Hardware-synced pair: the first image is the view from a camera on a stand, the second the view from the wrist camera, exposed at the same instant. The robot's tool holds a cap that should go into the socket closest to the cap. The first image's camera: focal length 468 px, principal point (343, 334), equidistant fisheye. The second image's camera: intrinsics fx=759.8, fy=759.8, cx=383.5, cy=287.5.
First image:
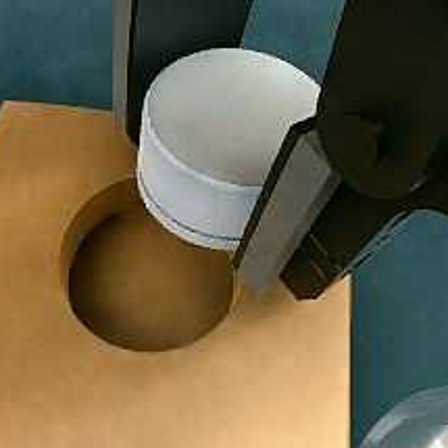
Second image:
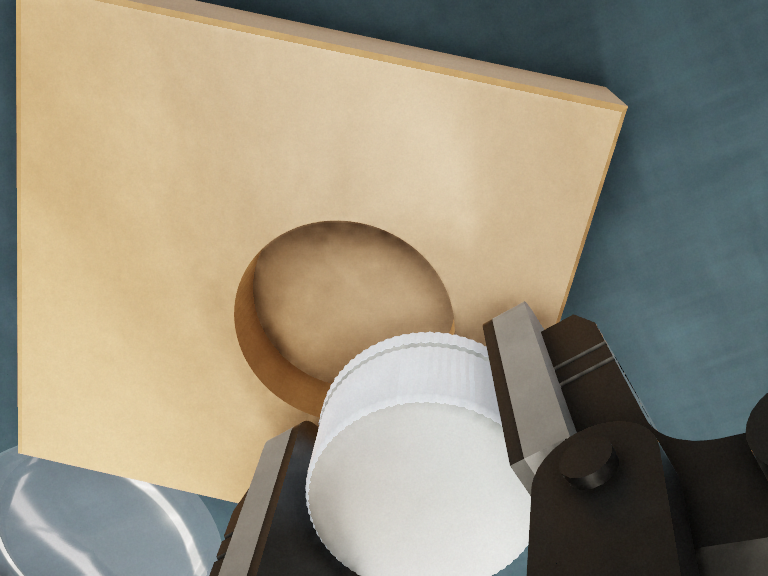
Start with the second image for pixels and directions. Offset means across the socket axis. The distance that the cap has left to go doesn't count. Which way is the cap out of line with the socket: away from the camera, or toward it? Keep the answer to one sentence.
It is out of line away from the camera.
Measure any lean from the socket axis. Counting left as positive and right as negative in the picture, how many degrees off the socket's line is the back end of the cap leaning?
-4°
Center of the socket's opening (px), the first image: (152, 257)
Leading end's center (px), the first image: (225, 174)
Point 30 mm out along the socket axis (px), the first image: (160, 156)
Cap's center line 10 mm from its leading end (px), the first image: (236, 138)
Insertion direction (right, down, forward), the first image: [-0.39, 0.25, 0.89]
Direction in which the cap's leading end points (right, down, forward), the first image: [-0.39, 0.32, 0.87]
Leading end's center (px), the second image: (427, 426)
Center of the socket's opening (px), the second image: (342, 326)
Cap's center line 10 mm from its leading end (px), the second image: (429, 467)
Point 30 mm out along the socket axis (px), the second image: (302, 437)
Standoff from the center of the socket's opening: 5.8 mm
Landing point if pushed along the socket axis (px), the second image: (429, 406)
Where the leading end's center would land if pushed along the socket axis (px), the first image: (219, 190)
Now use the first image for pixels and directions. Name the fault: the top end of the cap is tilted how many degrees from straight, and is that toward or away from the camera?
4 degrees away from the camera
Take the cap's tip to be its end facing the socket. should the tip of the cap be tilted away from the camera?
yes
